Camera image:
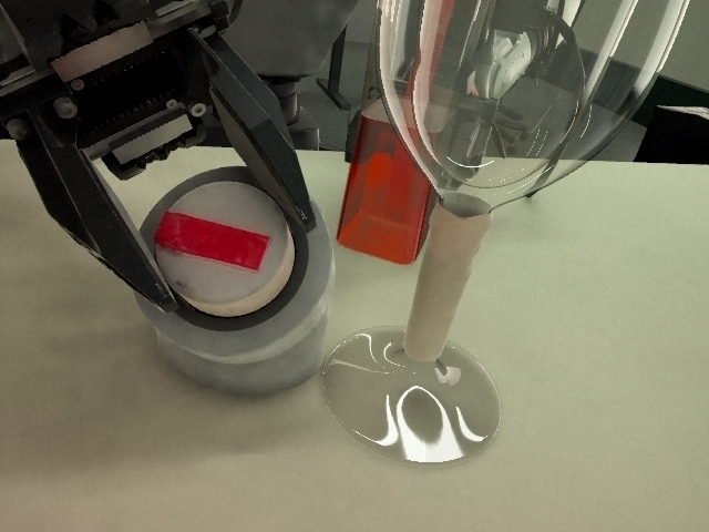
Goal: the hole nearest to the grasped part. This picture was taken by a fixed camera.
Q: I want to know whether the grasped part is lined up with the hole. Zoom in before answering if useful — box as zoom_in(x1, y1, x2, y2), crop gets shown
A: zoom_in(110, 120, 340, 350)
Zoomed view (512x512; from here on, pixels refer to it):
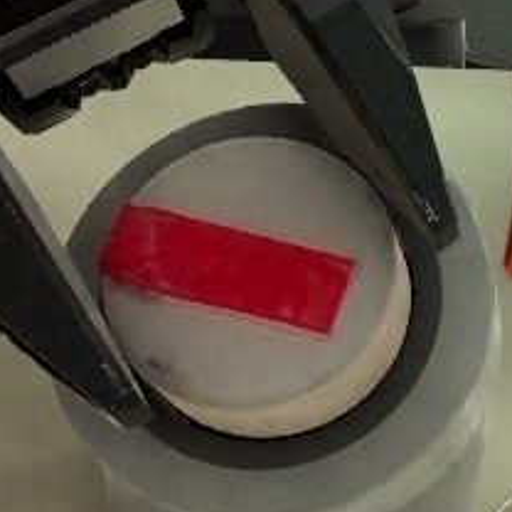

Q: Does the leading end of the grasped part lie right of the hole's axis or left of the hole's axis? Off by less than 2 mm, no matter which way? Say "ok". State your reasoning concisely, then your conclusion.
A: Leading end at x=273, y=302, hole at x=270, y=299
Gap along the axis ≈ 2.7 mm
Pushed straight in, it lands at x=278, y=308
Its miss has a component of 8.7 px right
Scale that way ≈ 6.86 px/mm
Offset = 8.7 / 6.86 = 1.3 mm
Answer: ok

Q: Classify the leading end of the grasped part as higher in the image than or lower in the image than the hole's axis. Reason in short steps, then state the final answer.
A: Leading end at x=273, y=302, hole at x=270, y=299
Gap along the axis ≈ 2.7 mm
Pushed straight in, it lands at x=278, y=308
Its miss has a component of 9.0 px down in the image
Scale that way ≈ 6.53 px/mm
Offset = 9.0 / 6.53 = 1.4 mm
Answer: Lower

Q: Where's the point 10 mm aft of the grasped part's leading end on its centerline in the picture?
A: x=256, y=278
